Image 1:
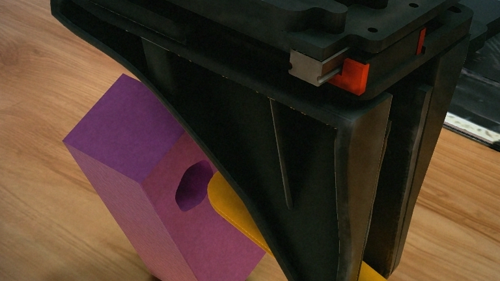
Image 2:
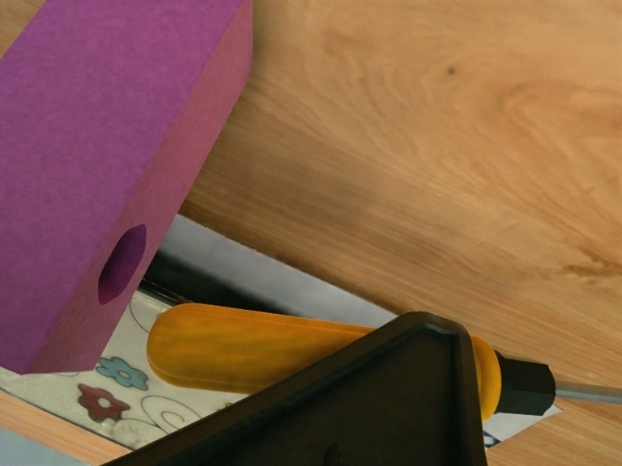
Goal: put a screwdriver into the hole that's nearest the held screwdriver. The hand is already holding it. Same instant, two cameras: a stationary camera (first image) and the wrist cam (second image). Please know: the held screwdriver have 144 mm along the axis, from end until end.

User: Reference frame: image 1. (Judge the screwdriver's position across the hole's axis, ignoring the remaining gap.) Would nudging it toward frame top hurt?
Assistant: Yes
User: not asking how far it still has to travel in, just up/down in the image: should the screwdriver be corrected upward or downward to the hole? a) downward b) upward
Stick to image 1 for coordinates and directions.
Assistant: a
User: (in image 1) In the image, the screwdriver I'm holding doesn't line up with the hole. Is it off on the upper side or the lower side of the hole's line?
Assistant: upper
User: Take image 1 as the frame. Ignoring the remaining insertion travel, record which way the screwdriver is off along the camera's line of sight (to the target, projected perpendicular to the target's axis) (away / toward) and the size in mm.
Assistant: Toward, 10.8 mm
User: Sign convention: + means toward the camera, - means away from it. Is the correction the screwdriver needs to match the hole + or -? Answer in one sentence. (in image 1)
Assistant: The correction is -.
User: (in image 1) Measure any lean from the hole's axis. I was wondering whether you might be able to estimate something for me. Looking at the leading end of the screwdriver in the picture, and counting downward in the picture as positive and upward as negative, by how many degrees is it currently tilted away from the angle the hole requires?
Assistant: -10.1°
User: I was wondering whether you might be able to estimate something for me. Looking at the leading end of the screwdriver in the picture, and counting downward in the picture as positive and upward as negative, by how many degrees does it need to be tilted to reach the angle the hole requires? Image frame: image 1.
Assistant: +10.1°
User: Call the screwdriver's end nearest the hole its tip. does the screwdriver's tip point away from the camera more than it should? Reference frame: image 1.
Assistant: no
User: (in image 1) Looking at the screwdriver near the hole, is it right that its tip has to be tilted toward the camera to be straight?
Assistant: No
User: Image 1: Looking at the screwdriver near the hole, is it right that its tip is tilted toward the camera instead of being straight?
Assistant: Yes
